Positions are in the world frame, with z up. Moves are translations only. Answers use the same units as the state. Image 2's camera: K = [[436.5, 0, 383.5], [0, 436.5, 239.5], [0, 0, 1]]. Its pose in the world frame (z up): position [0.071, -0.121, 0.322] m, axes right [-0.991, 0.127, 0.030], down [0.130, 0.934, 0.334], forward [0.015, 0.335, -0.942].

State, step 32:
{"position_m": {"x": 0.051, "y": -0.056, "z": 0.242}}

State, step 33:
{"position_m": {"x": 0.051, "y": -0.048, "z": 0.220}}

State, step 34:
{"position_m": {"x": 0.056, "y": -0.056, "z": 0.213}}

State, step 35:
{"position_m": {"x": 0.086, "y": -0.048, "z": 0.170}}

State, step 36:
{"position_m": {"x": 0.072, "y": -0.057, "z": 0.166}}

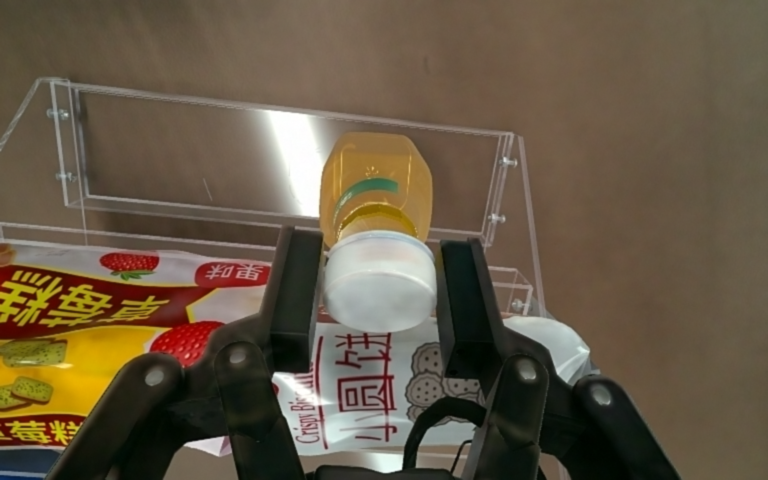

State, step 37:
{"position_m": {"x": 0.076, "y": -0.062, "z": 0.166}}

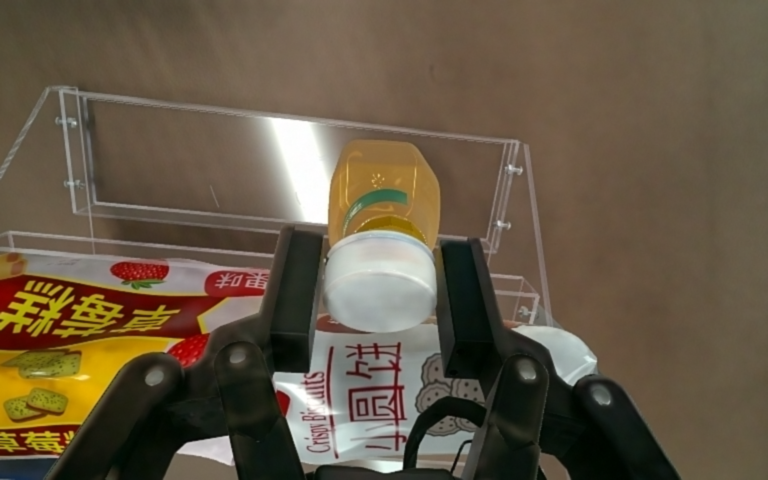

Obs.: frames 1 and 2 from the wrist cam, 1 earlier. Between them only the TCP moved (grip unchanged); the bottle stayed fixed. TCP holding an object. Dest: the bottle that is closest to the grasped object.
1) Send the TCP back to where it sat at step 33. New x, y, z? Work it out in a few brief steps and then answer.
Now at {"x": 0.076, "y": -0.062, "z": 0.166}
Move by {"x": -0.025, "y": 0.014, "z": 0.054}
x: 0.076 - 0.025 = 0.051
y: -0.062 + 0.014 = -0.048
z: 0.166 + 0.054 = 0.220
Answer: {"x": 0.051, "y": -0.048, "z": 0.220}

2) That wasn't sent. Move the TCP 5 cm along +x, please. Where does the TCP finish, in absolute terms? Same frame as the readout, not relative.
{"x": 0.126, "y": -0.062, "z": 0.166}
